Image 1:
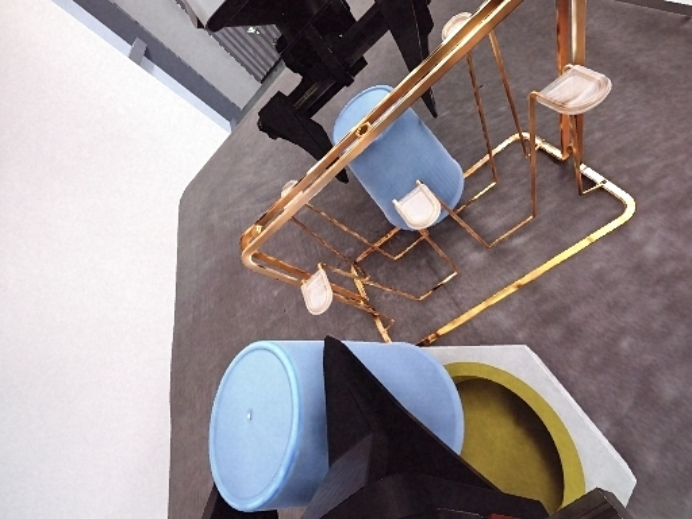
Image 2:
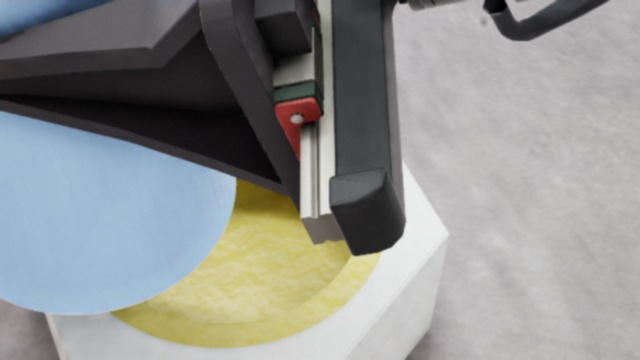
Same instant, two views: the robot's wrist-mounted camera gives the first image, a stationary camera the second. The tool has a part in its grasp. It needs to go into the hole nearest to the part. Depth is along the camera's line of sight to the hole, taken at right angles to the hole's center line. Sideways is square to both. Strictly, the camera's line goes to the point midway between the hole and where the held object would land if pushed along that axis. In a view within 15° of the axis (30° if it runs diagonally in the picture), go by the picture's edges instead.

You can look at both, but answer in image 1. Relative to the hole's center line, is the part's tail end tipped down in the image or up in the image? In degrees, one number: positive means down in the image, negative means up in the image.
-1

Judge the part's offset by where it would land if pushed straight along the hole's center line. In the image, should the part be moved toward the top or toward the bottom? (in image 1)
Bottom

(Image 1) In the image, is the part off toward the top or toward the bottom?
Top

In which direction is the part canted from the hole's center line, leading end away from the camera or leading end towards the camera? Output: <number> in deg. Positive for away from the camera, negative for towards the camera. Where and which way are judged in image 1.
-3

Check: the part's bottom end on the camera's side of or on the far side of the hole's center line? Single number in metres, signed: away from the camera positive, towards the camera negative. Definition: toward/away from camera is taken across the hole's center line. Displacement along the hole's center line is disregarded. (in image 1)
0.0297

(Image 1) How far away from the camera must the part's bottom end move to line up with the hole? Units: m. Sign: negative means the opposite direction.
-0.0297
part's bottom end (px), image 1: (397, 411)
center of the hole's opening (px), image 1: (474, 452)
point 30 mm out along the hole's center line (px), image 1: (458, 459)
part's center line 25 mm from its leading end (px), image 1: (373, 411)
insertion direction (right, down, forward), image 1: [0.60, 0.35, 0.72]
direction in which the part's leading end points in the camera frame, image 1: [0.64, 0.33, 0.69]
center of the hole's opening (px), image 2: (226, 208)
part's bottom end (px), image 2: (92, 190)
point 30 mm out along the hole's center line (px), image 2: (224, 146)
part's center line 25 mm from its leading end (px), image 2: (77, 136)
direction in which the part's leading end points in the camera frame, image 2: [-0.01, 0.60, 0.80]
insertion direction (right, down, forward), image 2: [-0.04, 0.64, 0.77]
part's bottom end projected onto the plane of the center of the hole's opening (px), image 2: (103, 250)
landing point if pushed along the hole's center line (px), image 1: (416, 410)
